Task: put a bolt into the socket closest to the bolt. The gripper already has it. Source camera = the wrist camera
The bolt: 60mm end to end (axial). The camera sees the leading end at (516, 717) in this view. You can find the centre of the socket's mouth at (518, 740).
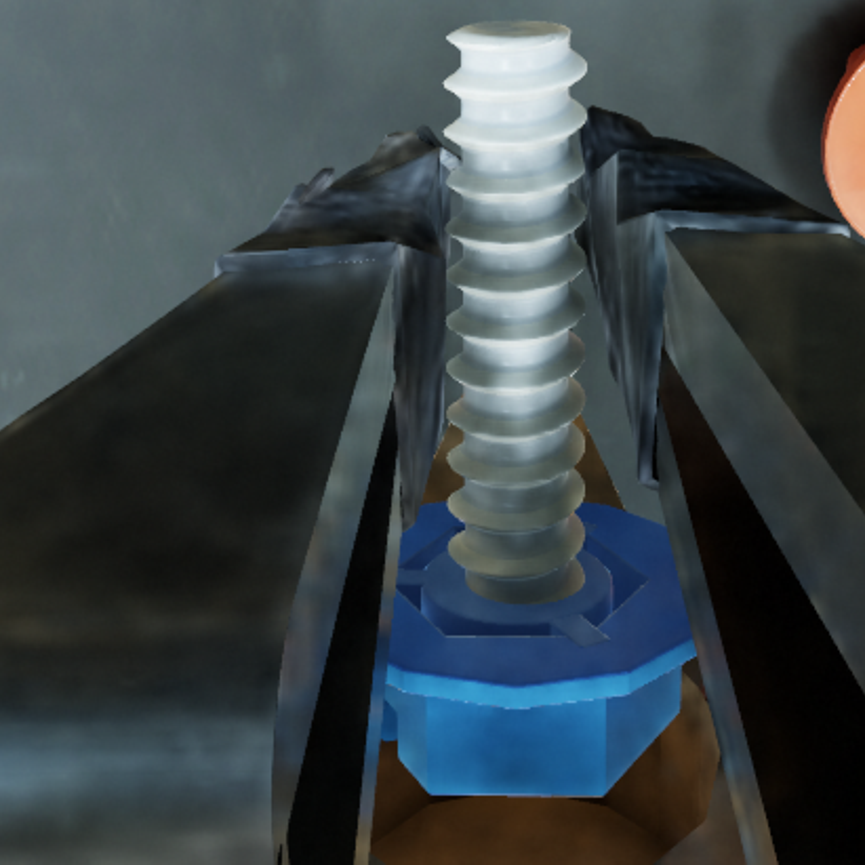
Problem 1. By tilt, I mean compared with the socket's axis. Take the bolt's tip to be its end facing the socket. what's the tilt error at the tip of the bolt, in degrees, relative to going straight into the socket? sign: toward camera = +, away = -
+10°
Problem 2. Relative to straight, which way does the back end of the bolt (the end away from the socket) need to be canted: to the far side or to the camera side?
Camera side
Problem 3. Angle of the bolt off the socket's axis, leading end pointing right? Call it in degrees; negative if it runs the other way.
0
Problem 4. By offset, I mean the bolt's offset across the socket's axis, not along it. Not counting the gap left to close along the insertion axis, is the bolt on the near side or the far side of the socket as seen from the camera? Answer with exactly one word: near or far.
near
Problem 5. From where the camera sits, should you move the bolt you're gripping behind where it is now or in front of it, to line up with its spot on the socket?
Behind
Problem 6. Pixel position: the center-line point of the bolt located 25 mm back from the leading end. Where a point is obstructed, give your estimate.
(515, 443)
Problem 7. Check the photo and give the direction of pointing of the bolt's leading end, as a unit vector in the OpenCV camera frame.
[0.01, 0.98, 0.18]
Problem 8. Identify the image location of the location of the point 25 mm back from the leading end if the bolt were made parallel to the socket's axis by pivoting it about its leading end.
(516, 470)
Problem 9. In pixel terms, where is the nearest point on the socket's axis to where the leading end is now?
(518, 704)
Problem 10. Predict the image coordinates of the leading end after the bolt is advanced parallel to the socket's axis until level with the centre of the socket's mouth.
(516, 753)
